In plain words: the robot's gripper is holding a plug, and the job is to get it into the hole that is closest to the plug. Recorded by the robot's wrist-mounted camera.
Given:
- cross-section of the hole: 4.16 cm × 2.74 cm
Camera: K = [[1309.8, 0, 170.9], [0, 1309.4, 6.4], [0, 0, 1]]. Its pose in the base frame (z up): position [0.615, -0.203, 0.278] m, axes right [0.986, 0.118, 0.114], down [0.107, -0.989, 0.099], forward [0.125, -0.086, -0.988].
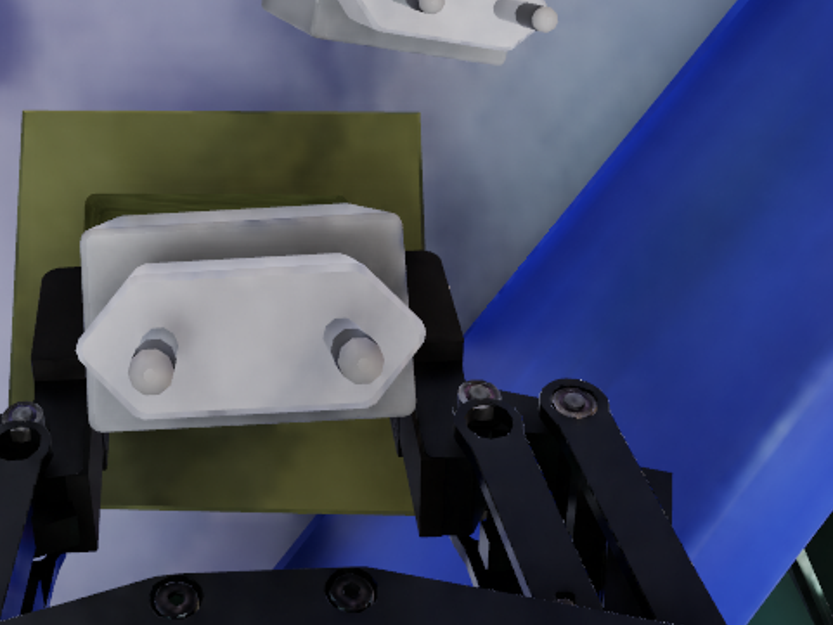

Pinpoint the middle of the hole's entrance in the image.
(215, 282)
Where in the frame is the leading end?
(238, 285)
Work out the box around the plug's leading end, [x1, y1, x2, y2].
[111, 202, 367, 370]
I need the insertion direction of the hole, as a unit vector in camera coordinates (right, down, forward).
[0.05, 0.27, 0.96]
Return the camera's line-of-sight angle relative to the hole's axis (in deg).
4
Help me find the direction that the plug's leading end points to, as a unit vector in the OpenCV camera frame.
[0.03, 0.13, 0.99]
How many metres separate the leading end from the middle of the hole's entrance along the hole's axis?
Can't tell exactly when looking along the axis: roughly 0.0000 to 0.0150 m. A side view would help.
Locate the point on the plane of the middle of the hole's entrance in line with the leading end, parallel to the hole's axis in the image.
(238, 288)
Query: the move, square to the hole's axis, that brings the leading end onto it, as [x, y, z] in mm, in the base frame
[-3.5, 0.4, -0.9]
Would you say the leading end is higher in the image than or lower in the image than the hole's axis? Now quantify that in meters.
0.0009 m lower
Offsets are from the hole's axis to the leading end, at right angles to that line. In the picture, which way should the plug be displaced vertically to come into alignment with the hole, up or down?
Up
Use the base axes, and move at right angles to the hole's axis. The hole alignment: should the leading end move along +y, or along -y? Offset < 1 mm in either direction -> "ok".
ok
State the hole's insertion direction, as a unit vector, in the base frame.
[0.20, -0.35, -0.92]
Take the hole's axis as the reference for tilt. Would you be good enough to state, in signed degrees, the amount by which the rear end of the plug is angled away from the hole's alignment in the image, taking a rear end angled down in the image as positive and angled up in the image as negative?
+9°
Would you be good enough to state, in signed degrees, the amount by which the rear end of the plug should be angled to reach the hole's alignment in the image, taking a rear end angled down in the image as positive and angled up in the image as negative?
-9°
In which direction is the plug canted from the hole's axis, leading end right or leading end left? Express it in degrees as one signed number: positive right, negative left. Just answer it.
-1
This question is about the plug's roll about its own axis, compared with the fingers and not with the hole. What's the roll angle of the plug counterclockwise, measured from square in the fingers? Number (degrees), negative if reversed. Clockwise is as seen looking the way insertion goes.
0
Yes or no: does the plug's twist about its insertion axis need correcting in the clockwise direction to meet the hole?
Yes
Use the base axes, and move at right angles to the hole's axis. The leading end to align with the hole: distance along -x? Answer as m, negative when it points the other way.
0.0035
